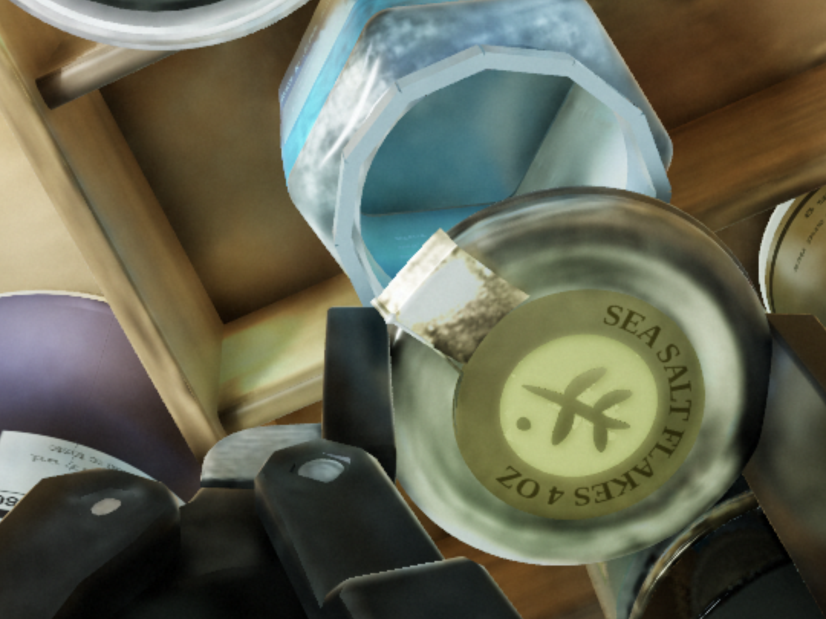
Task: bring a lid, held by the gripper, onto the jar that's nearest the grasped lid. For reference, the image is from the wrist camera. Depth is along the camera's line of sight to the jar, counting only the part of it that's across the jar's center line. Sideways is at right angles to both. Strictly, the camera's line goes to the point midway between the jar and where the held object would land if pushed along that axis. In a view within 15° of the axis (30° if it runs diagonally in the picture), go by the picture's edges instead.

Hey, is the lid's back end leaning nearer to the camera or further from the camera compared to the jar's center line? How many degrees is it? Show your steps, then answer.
Leading end at [567, 374]
10 mm back along its center line: [584, 412]
If it were straight, that would be at [585, 412]
The difference has a component of 1.0 px nearer to the camera
At about 7.55 px/mm, that's 1.0 / 7.55 = 0.1 mm
Its back end leans asin(0.1 / 10) = 1° that way, so its leading end points further from the camera
So: 1° nearer
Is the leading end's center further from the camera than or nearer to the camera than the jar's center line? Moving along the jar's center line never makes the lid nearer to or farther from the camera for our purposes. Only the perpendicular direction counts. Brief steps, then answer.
Leading end at [567, 374], jar at [503, 218]
Gap along the axis ≈ 11.6 mm
Pushed straight on, it lands at [548, 334]
Its miss has a component of 124.0 px further from the camera
Scale that way ≈ 7.07 px/mm
Offset = 124.0 / 7.07 = 17.5 mm
So: further
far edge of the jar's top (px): [568, 355]
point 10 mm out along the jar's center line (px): [517, 247]
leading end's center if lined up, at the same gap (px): [519, 252]
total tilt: 1°
